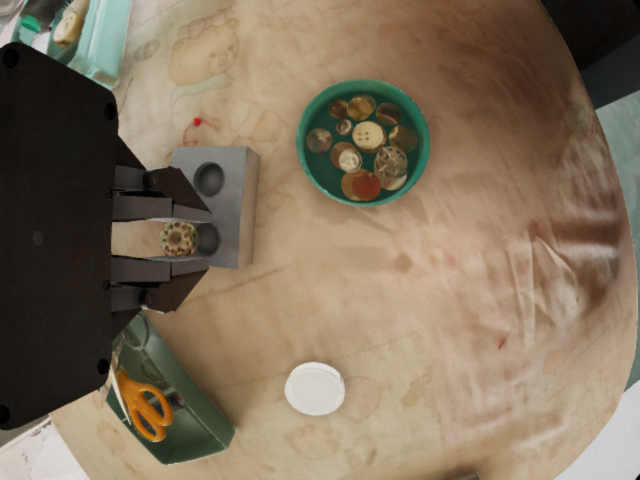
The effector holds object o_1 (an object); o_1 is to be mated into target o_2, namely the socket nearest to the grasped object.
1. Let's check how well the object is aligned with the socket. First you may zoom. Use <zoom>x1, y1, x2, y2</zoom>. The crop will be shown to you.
<zoom>160, 180, 260, 280</zoom>
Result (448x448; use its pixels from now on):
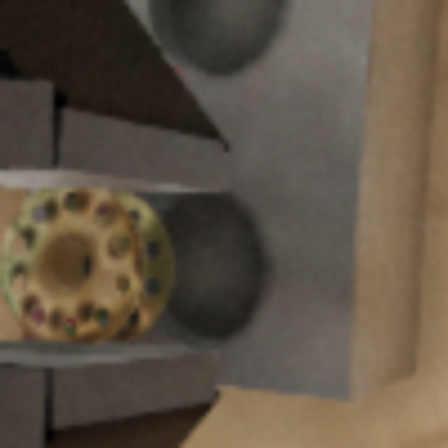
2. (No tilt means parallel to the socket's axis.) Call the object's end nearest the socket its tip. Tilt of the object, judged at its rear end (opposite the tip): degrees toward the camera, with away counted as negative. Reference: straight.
9°
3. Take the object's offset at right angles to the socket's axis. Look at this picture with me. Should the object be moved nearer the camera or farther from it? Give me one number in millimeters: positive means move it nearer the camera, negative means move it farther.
+5.2 mm
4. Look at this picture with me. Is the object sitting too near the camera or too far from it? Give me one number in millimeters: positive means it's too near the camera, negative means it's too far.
-5.2 mm
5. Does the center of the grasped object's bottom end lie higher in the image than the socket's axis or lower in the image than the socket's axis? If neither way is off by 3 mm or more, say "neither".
neither
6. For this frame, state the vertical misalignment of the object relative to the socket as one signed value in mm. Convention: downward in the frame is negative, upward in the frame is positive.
+1.0 mm
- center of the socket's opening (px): (197, 264)
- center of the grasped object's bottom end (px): (104, 268)
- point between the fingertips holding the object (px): (121, 268)
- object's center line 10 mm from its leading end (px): (74, 267)
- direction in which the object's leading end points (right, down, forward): [-0.06, 0.00, 1.00]
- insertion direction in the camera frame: [0.09, -0.06, 0.99]
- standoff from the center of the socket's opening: 1.72 cm
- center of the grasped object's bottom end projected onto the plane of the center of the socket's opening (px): (164, 261)
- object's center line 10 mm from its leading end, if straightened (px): (64, 272)
